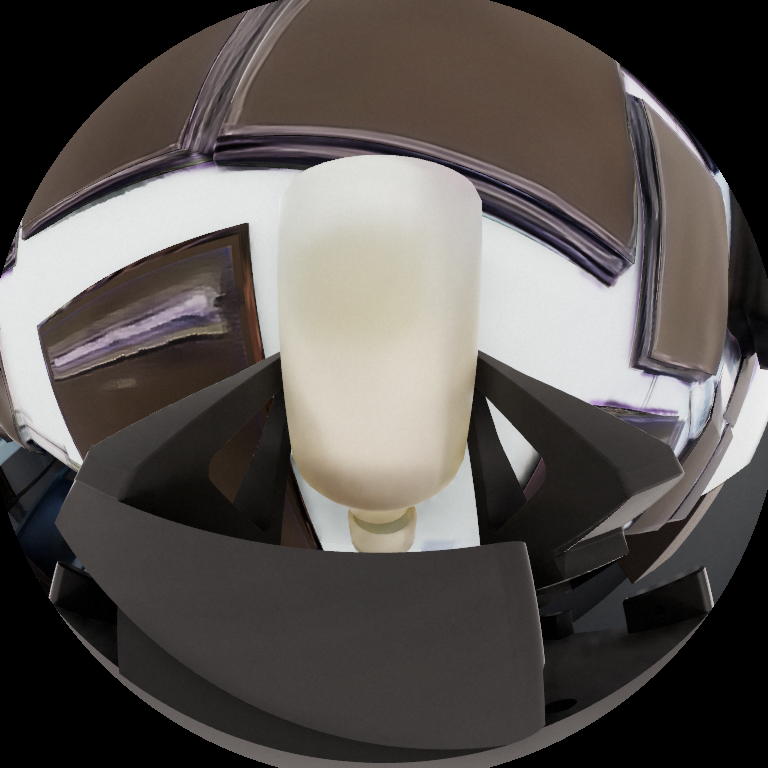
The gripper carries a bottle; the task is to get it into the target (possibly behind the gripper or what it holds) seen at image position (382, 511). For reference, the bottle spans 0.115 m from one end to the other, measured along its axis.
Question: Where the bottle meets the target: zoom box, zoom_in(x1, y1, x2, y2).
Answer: zoom_in(250, 290, 540, 580)
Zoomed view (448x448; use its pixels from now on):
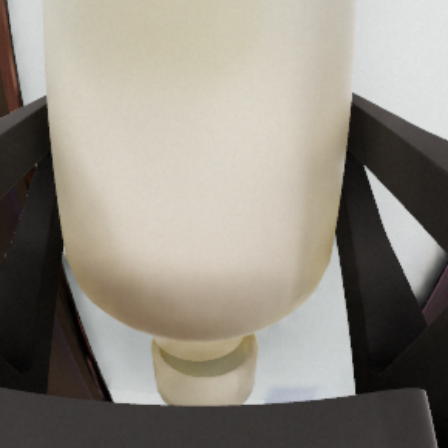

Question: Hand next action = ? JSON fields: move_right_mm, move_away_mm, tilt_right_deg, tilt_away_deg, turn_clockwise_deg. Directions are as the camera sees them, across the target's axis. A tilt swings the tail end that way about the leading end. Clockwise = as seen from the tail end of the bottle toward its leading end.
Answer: {"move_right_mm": 1.8, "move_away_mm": -0.2, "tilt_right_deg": -1, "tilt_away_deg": -1, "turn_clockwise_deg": 0}
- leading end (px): (198, 326)
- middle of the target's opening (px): (204, 341)
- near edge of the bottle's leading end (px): (198, 361)
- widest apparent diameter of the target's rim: 94 px
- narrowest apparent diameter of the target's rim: 67 px
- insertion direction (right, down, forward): [0.00, 0.93, 0.35]
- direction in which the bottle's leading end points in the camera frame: [-0.01, 0.94, 0.34]
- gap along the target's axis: 6.0 mm
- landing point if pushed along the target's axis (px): (198, 341)
